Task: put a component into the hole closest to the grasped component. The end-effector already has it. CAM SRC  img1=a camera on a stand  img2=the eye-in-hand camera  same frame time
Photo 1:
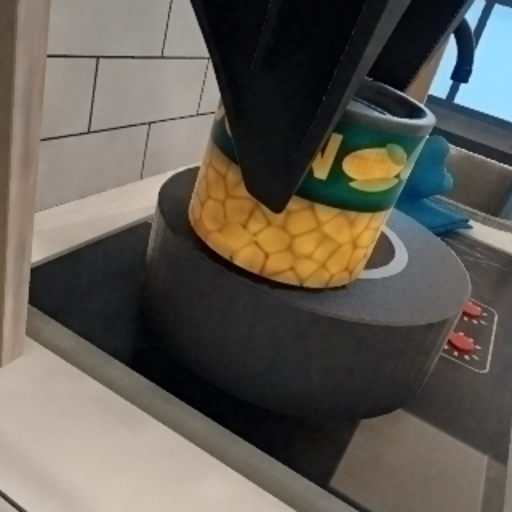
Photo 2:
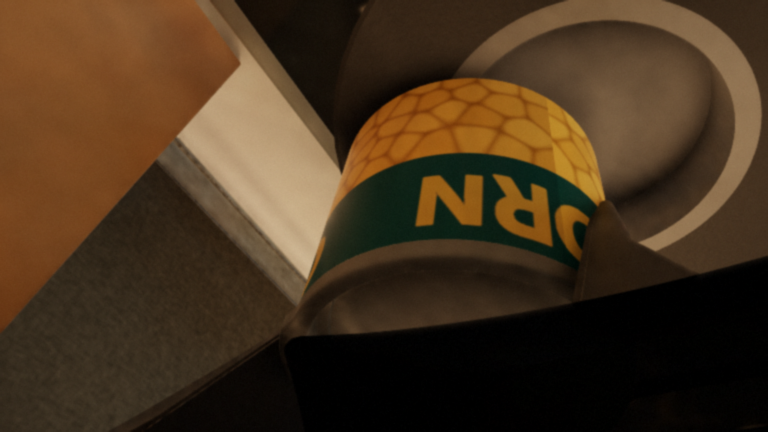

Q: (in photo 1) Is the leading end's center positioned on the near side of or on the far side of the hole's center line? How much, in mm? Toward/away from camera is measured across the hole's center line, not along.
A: near side, 26.8 mm
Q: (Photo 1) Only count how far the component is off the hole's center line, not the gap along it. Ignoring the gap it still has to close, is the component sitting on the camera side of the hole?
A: Yes
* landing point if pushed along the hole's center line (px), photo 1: [274, 241]
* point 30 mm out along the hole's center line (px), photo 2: [600, 231]
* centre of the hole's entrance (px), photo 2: [583, 154]
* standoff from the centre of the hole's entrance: 3.6 mm
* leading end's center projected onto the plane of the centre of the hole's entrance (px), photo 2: [467, 183]
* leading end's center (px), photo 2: [467, 190]
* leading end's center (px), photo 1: [277, 232]
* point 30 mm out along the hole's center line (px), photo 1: [340, 155]
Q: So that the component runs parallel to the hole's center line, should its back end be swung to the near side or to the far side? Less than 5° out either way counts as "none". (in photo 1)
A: none
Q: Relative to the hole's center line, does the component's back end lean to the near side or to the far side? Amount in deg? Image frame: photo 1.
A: near side, 1°
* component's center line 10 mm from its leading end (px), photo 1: [286, 208]
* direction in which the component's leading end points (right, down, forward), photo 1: [-0.30, 0.84, 0.46]
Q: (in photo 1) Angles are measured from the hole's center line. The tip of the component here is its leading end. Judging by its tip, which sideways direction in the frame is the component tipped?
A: Left
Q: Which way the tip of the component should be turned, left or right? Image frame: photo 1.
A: It should be turned to the right.
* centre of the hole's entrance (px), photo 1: [316, 225]
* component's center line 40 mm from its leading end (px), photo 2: [461, 309]
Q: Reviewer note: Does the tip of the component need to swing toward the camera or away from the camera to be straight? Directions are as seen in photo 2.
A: The tip needs to swing 3° away from the camera.
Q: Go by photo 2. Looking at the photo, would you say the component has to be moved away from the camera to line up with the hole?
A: No
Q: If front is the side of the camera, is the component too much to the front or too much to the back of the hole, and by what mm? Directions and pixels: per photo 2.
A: Too much to the back, 6.3 mm.
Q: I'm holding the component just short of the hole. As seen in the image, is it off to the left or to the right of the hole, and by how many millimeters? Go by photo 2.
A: To the left, 29.2 mm
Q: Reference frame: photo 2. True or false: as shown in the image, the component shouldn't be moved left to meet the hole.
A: True
